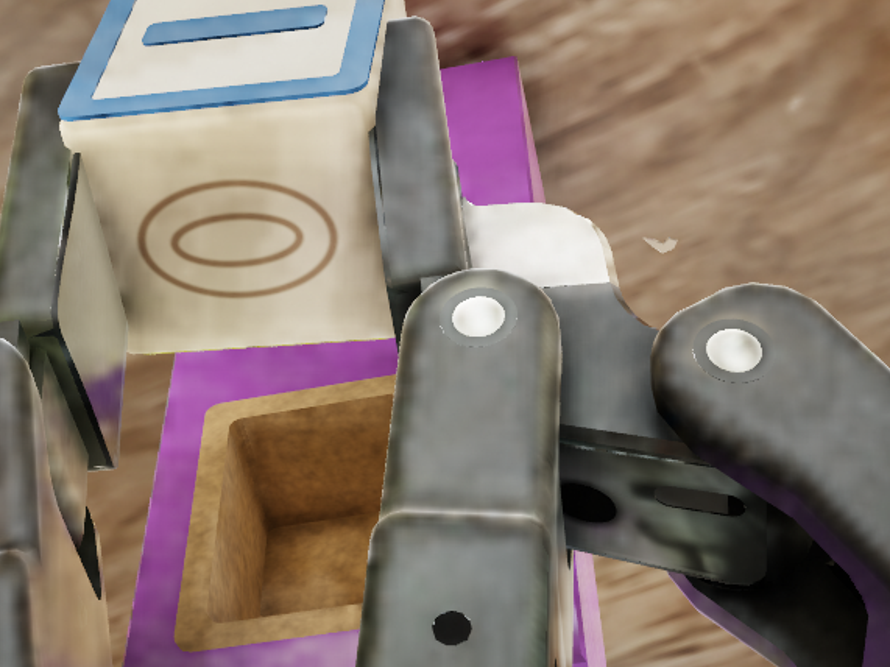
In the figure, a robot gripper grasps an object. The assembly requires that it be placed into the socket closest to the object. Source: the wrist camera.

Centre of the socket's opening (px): [353, 495]
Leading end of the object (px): [284, 266]
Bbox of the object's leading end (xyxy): [123, 177, 430, 363]
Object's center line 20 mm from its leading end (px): [249, 109]
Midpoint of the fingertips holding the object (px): [239, 107]
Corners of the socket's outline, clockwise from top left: [230, 415], [486, 379], [499, 590], [204, 624]
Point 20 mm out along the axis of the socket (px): [311, 356]
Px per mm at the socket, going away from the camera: 6.4
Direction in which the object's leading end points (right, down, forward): [0.20, 0.84, 0.51]
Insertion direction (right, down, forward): [0.26, 0.82, 0.51]
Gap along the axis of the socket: 2.4 cm
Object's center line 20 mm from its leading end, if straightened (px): [237, 111]
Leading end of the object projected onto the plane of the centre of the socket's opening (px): [333, 429]
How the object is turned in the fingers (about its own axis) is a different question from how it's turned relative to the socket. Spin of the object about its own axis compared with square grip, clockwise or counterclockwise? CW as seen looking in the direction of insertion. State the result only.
Clockwise
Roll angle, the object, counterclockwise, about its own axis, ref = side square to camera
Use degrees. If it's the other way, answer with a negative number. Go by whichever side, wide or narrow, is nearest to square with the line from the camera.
-16
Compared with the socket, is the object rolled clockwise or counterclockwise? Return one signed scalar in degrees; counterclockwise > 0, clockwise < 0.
-5
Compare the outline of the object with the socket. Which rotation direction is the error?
Clockwise
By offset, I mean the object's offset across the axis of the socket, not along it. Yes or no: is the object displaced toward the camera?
No
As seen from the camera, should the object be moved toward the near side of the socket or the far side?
near
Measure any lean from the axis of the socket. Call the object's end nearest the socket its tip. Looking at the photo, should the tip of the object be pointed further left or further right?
It should be pointed further right.
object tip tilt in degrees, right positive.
-3
